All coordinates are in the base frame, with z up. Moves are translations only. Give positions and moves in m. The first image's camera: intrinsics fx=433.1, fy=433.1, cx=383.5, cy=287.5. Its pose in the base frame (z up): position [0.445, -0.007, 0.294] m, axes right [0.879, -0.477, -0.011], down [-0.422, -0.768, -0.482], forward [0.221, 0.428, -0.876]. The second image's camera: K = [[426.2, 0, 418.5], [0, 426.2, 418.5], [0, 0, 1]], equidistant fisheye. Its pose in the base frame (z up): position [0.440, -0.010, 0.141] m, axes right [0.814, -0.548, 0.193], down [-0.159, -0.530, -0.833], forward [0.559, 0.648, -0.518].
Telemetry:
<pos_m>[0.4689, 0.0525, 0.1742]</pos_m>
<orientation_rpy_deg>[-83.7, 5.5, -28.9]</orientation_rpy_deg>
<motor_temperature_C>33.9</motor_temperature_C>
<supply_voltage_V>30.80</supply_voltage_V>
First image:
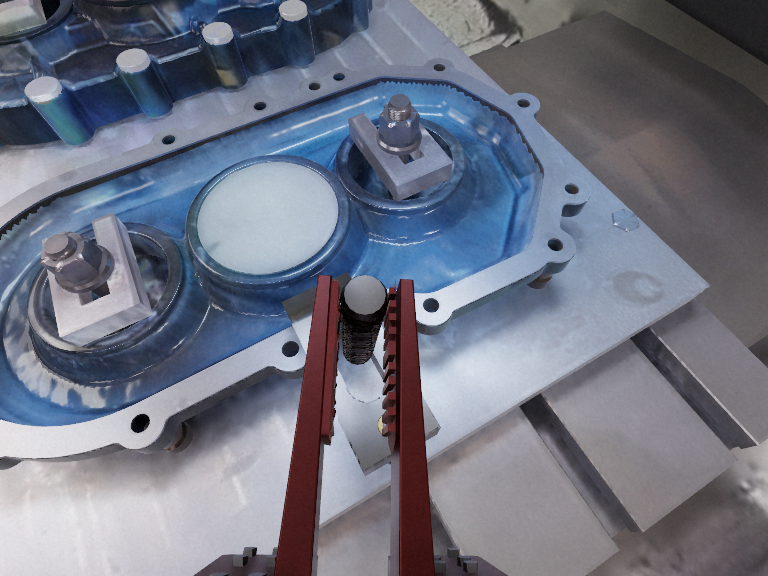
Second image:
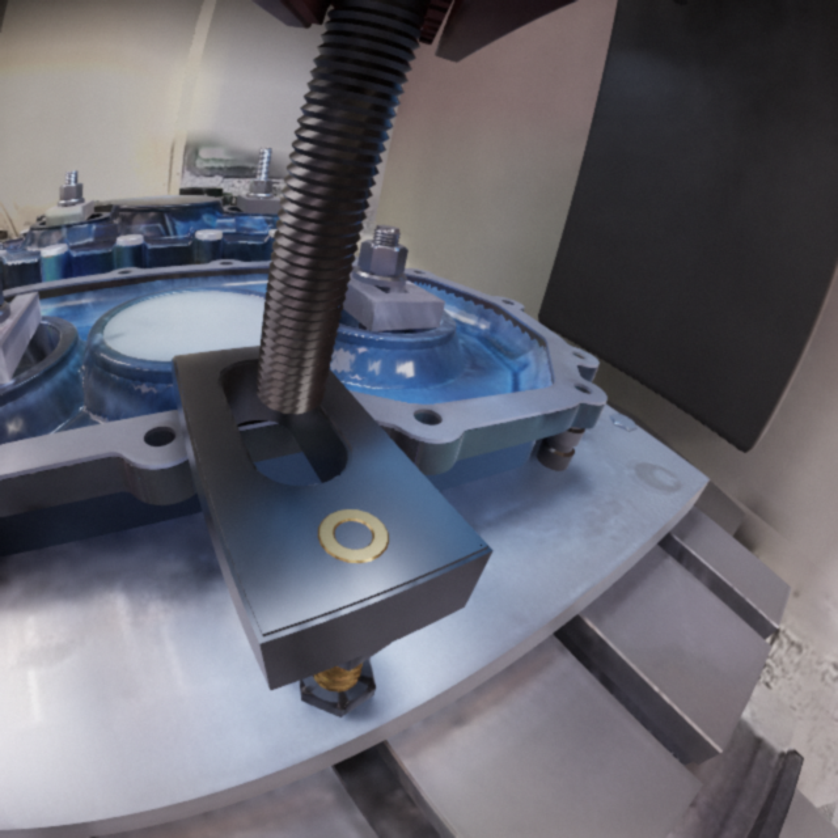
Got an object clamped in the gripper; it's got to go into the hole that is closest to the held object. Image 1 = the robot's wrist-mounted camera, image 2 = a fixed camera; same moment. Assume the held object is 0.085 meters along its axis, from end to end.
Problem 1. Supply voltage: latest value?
30.80 V

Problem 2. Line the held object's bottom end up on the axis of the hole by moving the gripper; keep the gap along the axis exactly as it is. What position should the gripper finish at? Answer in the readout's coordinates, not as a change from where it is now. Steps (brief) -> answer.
Now at [0.4689, 0.0525, 0.1742]
Move by [-0.0031, -0.0003, 0.0000]
x: 0.4689 - 0.0031 = 0.4658
y: 0.0525 - 0.0003 = 0.0522
z: 0.1742 + 0.0000 = 0.1742
=> [0.4658, 0.0522, 0.1742]
